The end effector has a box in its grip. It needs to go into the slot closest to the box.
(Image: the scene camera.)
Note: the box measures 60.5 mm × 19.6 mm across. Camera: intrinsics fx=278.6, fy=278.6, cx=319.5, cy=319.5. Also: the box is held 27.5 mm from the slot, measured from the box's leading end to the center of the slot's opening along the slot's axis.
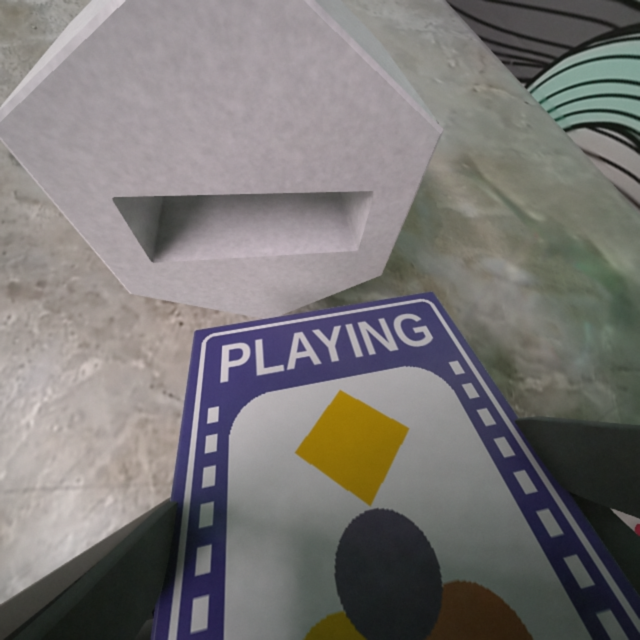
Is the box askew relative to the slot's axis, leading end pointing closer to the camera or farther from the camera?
farther

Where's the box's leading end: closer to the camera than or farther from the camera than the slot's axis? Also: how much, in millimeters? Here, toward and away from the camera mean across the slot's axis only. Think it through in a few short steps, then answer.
Leading end at (319, 333), slot at (257, 228)
Gap along the axis ≈ 27.5 mm
Pushed straight in, it lands at (306, 257)
Its miss has a component of 33.8 px farther from the camera
Scale that way ≈ 2.48 px/mm
Offset = 33.8 / 2.48 = 13.6 mm
Answer: farther, 13.6 mm

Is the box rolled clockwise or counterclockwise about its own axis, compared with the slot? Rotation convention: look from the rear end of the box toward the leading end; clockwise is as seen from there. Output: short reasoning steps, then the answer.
Across its leading end, its midline runs from (207, 352) to (424, 315)
Matched to the slot, that would run from (204, 346) to (421, 321)
So it's rolled about 5° counterclockwise
Answer: counterclockwise

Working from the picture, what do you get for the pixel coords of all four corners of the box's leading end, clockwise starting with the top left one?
(193, 328), (433, 289), (416, 336), (218, 371)

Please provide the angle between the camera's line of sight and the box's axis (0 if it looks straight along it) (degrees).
52°

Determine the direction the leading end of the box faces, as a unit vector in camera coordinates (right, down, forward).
[-0.19, -0.73, 0.65]

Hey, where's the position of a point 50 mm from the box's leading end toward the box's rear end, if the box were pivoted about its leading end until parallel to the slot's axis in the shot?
(363, 569)

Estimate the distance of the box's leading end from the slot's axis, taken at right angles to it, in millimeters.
19.0 mm
